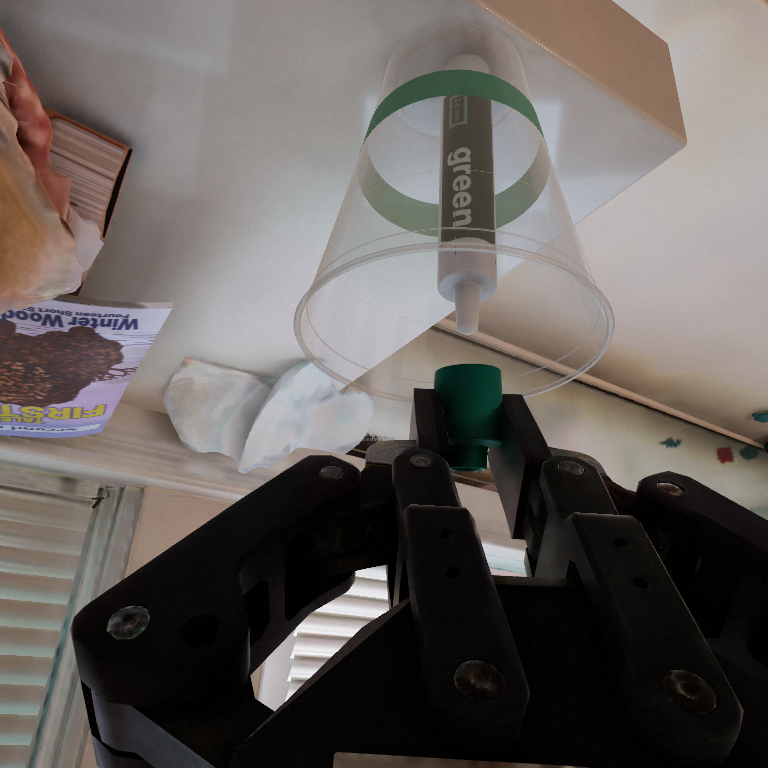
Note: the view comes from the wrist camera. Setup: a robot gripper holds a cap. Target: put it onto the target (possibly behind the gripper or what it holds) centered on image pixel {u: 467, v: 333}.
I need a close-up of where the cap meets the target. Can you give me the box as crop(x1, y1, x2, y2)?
crop(380, 290, 580, 490)
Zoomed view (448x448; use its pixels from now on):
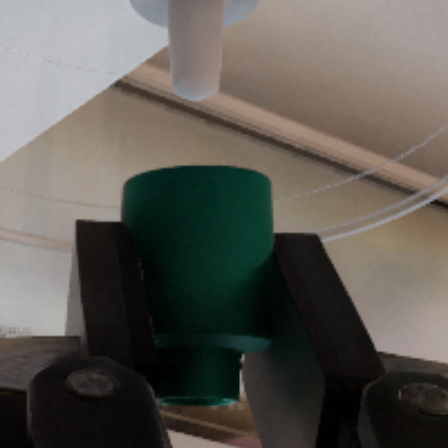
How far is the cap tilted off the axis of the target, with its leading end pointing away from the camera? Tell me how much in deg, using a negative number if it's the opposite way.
-11
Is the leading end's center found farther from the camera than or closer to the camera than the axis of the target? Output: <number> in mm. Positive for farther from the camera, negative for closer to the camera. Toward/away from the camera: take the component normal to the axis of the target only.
-2
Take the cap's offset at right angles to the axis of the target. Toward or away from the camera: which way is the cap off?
Toward the camera
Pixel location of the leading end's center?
x=196, y=181
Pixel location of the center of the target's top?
x=195, y=97
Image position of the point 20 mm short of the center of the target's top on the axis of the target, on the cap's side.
x=195, y=239
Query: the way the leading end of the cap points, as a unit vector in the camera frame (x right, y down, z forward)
[0.04, -0.97, 0.24]
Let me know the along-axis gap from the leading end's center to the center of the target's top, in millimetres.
13 mm
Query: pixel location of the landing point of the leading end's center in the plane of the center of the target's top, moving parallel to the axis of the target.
x=196, y=89
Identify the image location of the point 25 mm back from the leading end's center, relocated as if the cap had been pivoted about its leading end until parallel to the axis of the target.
x=196, y=374
